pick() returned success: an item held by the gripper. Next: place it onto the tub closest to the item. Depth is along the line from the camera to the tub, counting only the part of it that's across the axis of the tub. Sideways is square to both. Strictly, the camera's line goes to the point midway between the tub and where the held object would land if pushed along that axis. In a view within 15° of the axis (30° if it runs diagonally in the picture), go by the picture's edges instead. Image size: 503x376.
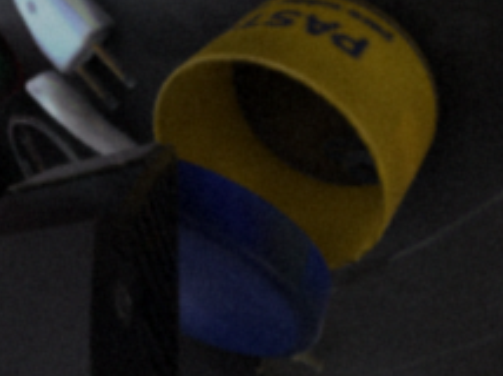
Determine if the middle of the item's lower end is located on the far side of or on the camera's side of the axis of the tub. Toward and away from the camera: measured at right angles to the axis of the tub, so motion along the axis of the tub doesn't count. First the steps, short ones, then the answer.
Leading end at (203, 244), tub at (259, 176)
Gap along the axis ≈ 14.8 mm
Pushed straight on, it lands at (234, 207)
Its miss has a component of 39.6 px away from the camera
Scale that way ≈ 2.4 px/mm
Offset = 39.6 / 2.4 = 16.5 mm
So: Far side

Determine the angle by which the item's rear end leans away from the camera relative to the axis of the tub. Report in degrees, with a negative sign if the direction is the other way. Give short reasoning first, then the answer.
Leading end at (203, 244)
10 mm back along its center line: (184, 276)
If it were straight, that would be at (180, 271)
The difference has a component of 1.6 px away from the camera
At about 1.84 px/mm, that's 1.6 / 1.84 = 0.9 mm
Its rear end leans asin(0.9 / 10) = 5° that way, so its leading end points towards the camera
So: 5

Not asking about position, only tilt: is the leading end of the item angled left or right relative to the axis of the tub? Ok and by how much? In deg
Left, 9°

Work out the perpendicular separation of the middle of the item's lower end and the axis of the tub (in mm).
16.5 mm
